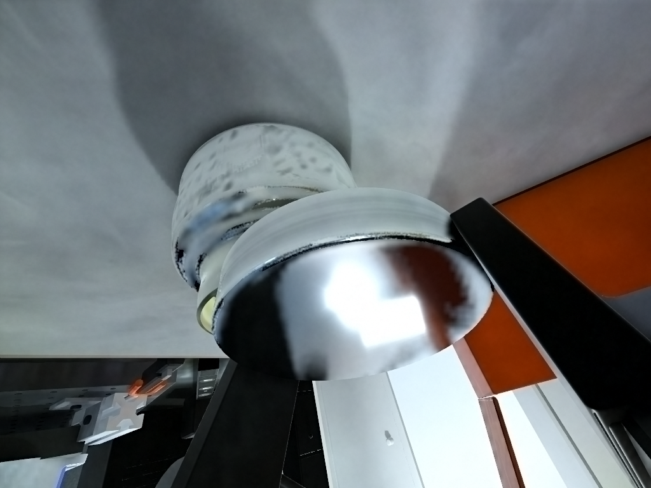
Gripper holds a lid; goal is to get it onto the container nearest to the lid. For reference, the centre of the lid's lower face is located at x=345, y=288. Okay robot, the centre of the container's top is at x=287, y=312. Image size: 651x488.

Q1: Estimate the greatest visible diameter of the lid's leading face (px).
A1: 248 px

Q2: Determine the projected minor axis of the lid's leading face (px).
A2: 151 px

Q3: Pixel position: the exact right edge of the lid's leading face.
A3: x=461, y=273

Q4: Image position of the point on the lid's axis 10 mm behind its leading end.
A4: x=352, y=322

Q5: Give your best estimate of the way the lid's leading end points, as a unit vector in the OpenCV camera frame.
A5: [-0.10, -0.70, 0.71]

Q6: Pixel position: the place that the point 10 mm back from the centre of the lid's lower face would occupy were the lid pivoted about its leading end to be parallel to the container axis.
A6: x=356, y=324

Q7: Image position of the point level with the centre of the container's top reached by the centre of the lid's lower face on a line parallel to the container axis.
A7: x=339, y=264

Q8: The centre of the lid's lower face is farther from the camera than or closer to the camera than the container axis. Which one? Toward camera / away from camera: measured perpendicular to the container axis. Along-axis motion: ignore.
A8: Closer

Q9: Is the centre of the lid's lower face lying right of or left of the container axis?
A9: Right

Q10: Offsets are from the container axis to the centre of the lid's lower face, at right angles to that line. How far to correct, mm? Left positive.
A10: 18.9 mm

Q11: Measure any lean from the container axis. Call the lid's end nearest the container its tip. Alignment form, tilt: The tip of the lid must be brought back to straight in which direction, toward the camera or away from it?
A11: The tip must be brought back 9° toward the camera.

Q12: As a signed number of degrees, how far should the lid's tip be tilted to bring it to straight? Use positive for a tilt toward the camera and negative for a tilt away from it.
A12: +9°

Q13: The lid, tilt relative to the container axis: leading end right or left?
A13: Right

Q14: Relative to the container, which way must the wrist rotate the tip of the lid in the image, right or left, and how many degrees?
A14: Left, 6 degrees
